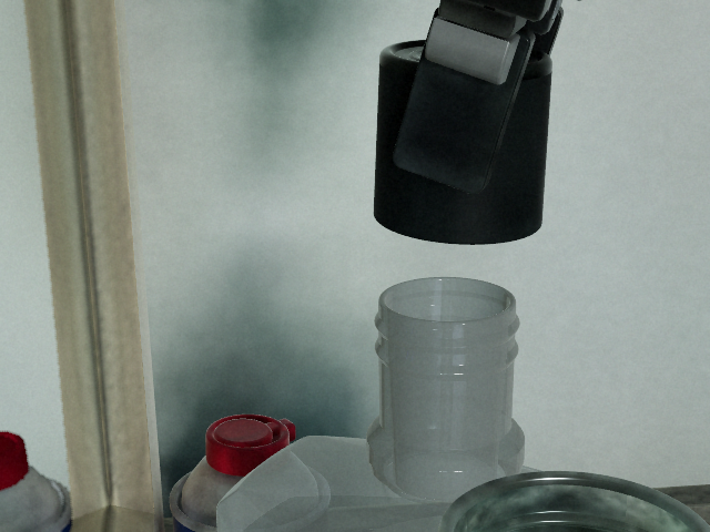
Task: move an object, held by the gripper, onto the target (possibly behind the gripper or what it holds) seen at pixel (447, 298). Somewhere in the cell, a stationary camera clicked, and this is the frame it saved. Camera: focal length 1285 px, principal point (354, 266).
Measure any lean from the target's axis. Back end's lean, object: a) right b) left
a
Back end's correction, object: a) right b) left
b
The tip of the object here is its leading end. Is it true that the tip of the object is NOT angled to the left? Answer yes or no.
no
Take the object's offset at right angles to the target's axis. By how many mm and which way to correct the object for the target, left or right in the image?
2.3 mm left
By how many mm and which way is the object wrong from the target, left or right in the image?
2.3 mm right
